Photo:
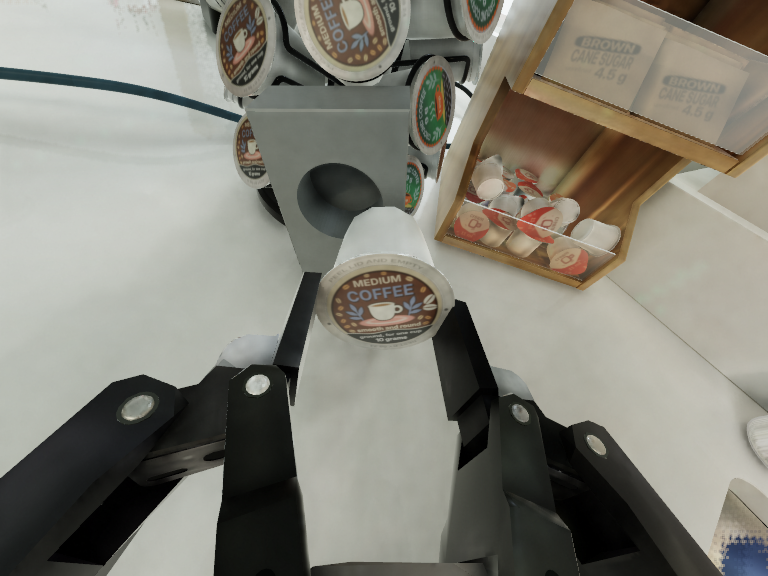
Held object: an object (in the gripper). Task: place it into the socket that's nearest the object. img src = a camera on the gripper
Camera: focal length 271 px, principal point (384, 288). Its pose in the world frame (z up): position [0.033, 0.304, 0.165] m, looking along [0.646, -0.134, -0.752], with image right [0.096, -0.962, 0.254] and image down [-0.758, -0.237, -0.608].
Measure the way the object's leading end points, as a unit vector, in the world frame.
[0.99, 0.07, -0.13]

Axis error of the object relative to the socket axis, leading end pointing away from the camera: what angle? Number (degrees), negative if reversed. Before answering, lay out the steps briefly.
Leading end at (384, 240)
30 mm back along its center line: (384, 281)
If it were straight, that would be at (380, 288)
The difference has a component of 6.4 px toward the camera
At about 1.6 px/mm, that's 6.4 / 1.6 = 4.0 mm
Its back end leans asin(4.0 / 30) = 8° that way, so its leading end points away from the camera
Answer: 8

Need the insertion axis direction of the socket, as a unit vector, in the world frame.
[1.00, 0.05, 0.00]

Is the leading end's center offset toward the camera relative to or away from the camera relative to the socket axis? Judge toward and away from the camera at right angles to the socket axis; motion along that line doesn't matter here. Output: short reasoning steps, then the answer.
Leading end at (384, 240), socket at (340, 205)
Gap along the axis ≈ 19.1 mm
Pushed straight in, it lands at (385, 217)
Its miss has a component of 2.3 px away from the camera
Scale that way ≈ 1.62 px/mm
Offset = 2.3 / 1.62 = 1.4 mm
Answer: away

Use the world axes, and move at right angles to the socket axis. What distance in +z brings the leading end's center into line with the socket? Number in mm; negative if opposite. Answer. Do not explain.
0.0
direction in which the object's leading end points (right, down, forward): [0.00, -0.68, 0.73]
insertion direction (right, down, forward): [0.05, -0.77, 0.64]
